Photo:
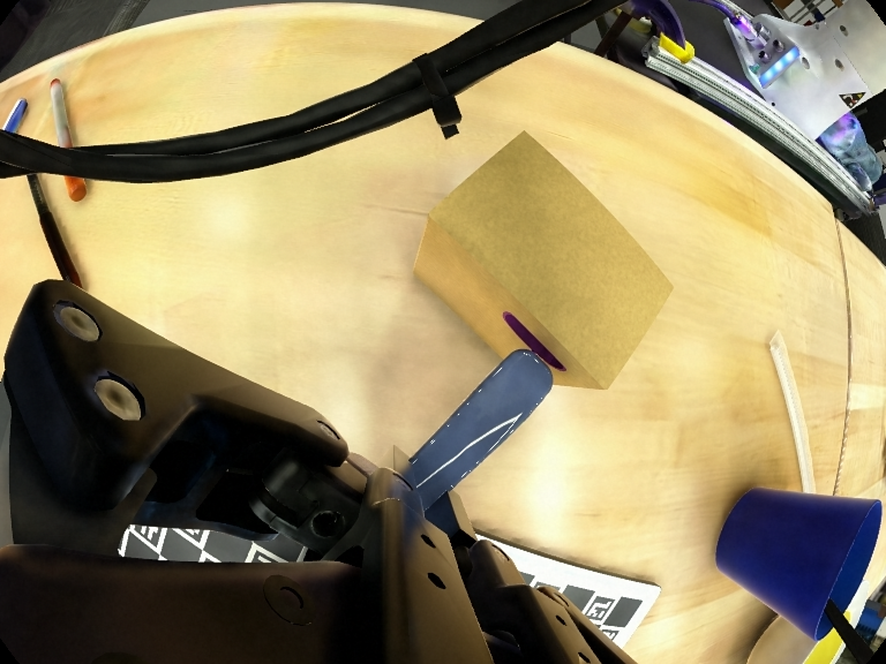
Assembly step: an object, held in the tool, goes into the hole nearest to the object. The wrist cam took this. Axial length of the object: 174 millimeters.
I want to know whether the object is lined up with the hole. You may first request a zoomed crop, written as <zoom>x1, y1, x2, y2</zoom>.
<zoom>340, 260, 650, 570</zoom>
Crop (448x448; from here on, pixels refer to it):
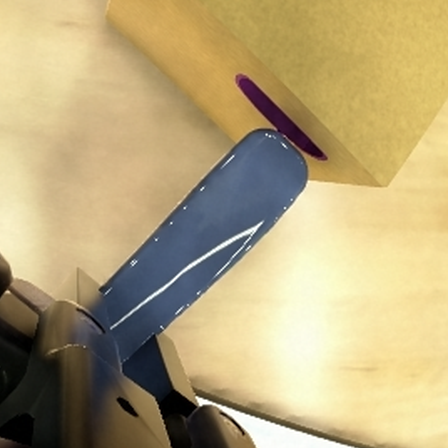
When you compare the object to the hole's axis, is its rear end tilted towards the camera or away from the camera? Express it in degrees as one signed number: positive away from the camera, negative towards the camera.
10
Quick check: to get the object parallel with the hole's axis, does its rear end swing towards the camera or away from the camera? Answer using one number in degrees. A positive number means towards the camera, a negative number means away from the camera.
10
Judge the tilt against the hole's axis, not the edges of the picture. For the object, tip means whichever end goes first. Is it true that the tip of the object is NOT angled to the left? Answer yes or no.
yes
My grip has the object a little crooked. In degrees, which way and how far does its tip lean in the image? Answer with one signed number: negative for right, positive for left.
-3°
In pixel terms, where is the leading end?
(291, 143)
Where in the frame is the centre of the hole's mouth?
(278, 119)
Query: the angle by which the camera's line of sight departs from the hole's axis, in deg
73 degrees
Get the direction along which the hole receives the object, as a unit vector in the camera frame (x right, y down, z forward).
[0.67, -0.72, 0.17]
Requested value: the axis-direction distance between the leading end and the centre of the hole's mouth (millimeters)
2.3 mm
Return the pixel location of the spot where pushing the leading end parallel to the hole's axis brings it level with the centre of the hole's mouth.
(297, 135)
